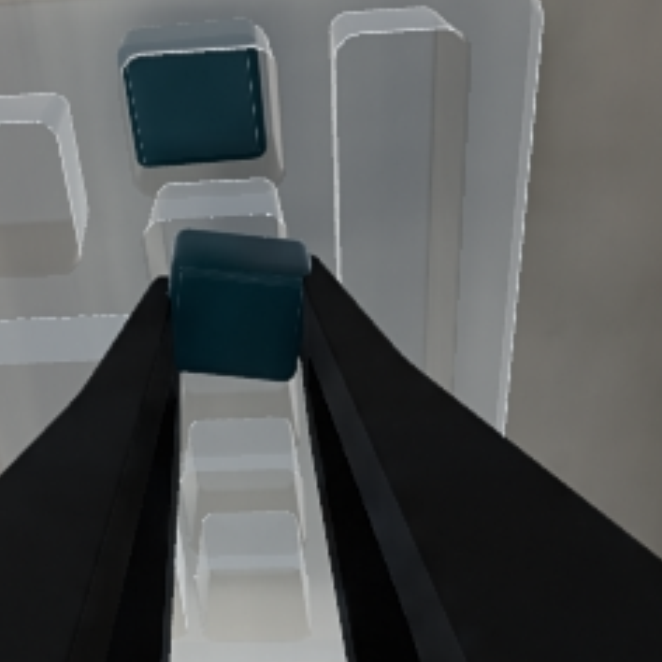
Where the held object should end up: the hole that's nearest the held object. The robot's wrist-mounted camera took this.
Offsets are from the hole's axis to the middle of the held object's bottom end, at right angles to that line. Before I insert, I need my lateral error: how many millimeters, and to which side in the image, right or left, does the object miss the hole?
2.5 mm, right

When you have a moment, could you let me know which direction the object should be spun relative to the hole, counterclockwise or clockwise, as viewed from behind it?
Counterclockwise
